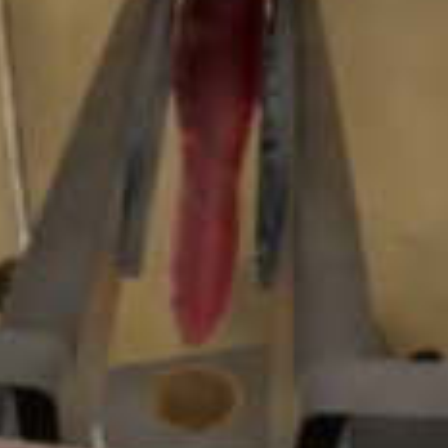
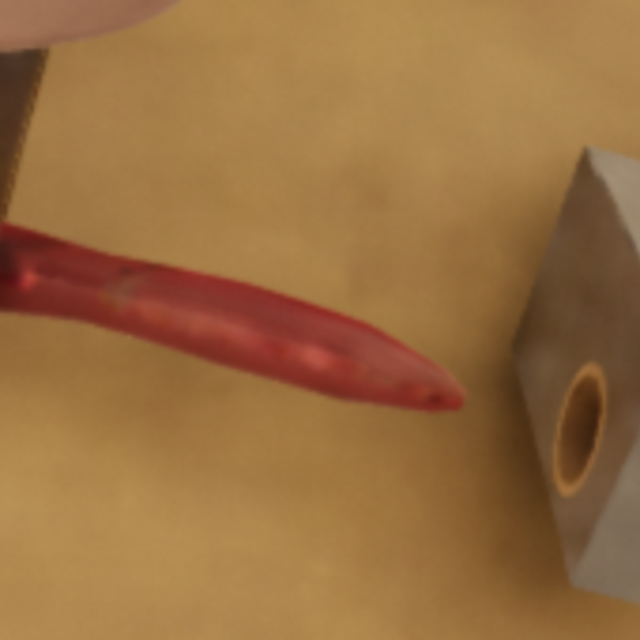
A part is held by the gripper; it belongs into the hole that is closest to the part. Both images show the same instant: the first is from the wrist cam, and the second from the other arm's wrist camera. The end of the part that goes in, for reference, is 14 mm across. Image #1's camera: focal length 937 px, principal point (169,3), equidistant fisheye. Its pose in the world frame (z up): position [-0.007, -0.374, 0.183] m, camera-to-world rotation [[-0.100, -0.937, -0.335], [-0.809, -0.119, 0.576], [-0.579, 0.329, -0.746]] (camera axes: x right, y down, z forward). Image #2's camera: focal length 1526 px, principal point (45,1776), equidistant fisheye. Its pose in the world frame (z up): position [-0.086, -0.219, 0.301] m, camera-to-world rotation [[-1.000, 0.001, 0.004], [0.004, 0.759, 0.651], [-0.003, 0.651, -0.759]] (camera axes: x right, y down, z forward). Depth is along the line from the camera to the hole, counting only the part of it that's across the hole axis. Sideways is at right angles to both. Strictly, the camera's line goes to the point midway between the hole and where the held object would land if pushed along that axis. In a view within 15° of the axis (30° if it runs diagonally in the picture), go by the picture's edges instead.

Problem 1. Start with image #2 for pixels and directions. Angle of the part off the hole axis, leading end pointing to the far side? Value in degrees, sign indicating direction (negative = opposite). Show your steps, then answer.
If it were straight, the part would be seen about 78° from end-on
It's seen about 74° from end-on
Its rear end leans 78 - 74 = 4° to the near side, so its leading end points to the far side
So: 4

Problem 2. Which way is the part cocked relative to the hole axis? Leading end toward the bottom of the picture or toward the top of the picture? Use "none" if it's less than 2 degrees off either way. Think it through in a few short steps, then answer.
Leading end at (460,400)
50 mm back along its center line: (131,296)
If it were straight, that would be at (119,346)
The difference has a component of 50.4 px toward the top of the picture
At about 6.09 px/mm, that's 50.4 / 6.09 = 8.3 mm
Its rear end leans asin(8.3 / 50) = 10° that way, so its leading end points toward the bottom of the picture
So: Down
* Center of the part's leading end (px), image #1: (194,342)
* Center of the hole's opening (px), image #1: (194,397)
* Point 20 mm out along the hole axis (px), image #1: (193,337)
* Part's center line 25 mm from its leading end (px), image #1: (200,270)
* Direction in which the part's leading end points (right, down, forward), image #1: [-0.03, 0.85, 0.53]
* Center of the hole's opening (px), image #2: (578,429)
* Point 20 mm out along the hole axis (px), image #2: (449,398)
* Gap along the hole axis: 18.3 mm
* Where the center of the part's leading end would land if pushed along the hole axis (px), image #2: (578,428)
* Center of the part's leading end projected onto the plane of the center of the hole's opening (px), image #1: (195,397)
